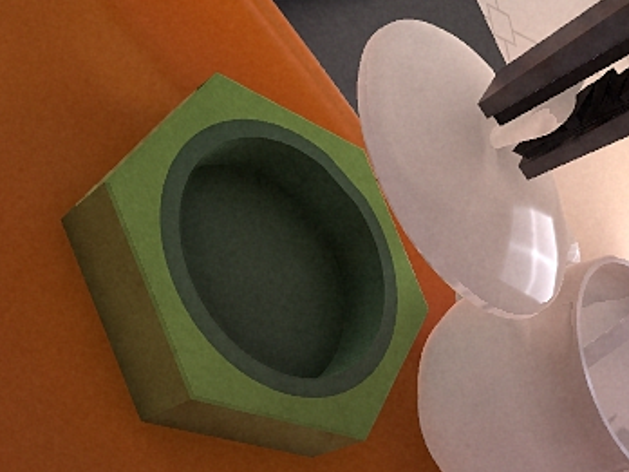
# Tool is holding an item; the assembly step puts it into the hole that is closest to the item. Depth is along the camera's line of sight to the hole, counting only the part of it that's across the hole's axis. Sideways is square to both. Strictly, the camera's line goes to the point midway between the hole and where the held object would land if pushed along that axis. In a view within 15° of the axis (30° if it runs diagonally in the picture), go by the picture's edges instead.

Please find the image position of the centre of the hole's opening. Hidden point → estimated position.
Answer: (291, 254)
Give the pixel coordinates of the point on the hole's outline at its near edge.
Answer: (203, 303)
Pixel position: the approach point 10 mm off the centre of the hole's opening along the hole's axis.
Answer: (313, 242)
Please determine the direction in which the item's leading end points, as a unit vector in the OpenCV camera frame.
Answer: [-0.74, 0.33, 0.59]
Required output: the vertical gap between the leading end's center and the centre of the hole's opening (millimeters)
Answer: 72 mm
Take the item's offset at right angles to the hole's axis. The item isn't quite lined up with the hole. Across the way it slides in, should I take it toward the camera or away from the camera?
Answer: away
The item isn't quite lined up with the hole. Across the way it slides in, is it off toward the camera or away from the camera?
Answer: toward
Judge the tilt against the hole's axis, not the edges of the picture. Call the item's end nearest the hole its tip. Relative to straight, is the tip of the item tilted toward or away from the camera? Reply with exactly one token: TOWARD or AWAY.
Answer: TOWARD
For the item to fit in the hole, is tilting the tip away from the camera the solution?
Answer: Yes
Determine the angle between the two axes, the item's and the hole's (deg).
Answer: 5°
